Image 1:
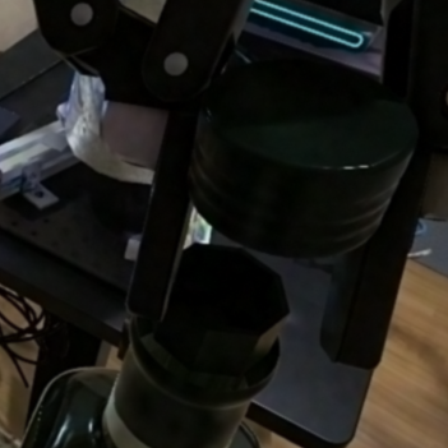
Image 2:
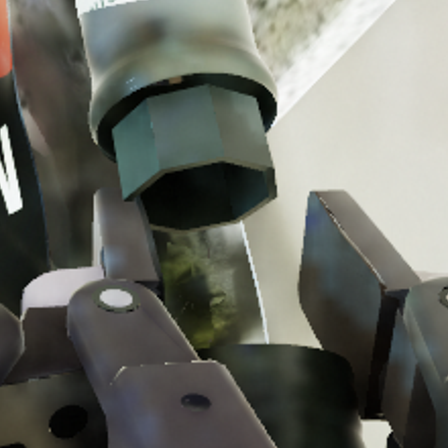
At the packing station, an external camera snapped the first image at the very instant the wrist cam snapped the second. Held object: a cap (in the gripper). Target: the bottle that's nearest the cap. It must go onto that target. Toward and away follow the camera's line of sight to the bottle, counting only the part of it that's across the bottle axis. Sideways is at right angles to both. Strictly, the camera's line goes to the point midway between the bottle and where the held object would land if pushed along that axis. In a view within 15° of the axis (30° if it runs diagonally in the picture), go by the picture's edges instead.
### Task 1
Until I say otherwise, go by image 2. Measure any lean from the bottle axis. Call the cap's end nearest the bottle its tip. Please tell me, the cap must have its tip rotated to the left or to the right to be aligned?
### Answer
To the left.
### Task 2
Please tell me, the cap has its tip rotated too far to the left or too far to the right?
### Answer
Too far to the right.
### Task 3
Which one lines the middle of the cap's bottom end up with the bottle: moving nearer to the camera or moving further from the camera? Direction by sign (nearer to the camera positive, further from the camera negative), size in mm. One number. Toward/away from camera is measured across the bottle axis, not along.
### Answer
4
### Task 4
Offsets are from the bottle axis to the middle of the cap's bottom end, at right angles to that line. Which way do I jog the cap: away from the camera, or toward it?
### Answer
toward
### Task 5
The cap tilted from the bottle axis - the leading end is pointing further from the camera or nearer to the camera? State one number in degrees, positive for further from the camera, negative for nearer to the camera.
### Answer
-1
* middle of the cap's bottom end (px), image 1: (280, 193)
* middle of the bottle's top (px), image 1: (226, 286)
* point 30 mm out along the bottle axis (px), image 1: (276, 170)
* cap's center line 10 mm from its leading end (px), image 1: (295, 145)
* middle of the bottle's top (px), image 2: (202, 197)
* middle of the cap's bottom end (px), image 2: (244, 375)
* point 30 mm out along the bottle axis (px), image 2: (241, 378)
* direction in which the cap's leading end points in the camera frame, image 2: [0.01, -0.86, 0.51]
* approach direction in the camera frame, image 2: [-0.09, -0.83, 0.55]
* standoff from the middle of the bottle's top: 28 mm
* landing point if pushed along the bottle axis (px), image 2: (208, 208)
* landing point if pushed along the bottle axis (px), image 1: (231, 302)
